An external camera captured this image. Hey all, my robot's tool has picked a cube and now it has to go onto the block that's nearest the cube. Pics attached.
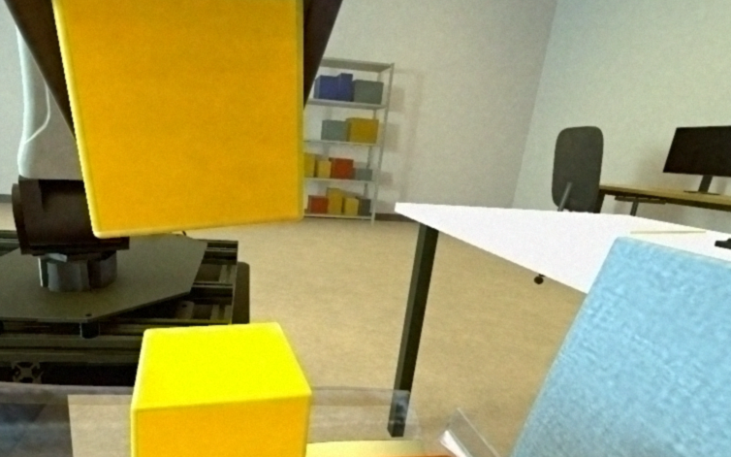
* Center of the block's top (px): (220, 355)
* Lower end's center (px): (199, 208)
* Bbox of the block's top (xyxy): [126, 320, 317, 410]
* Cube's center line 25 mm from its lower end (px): (183, 45)
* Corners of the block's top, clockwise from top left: (143, 326), (279, 320), (317, 392), (126, 410)
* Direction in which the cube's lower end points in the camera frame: [0.02, 0.94, 0.33]
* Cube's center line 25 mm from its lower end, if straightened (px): (200, 48)
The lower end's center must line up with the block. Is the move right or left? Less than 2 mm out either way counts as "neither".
Right
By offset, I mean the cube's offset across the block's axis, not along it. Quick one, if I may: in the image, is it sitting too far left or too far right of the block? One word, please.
left
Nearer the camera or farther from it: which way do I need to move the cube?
Farther from it.
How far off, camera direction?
1.9 mm too close to the camera.
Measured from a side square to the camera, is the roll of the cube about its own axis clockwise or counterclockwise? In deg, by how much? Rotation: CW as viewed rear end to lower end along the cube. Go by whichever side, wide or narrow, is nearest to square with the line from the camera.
Counterclockwise, 3 degrees
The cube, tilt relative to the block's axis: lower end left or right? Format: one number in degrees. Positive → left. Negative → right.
-6
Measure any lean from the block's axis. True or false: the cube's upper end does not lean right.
true
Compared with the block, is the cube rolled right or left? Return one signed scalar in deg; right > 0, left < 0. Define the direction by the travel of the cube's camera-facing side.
2
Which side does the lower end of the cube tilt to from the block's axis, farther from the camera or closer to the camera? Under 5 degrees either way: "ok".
ok
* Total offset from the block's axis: 4.6 mm
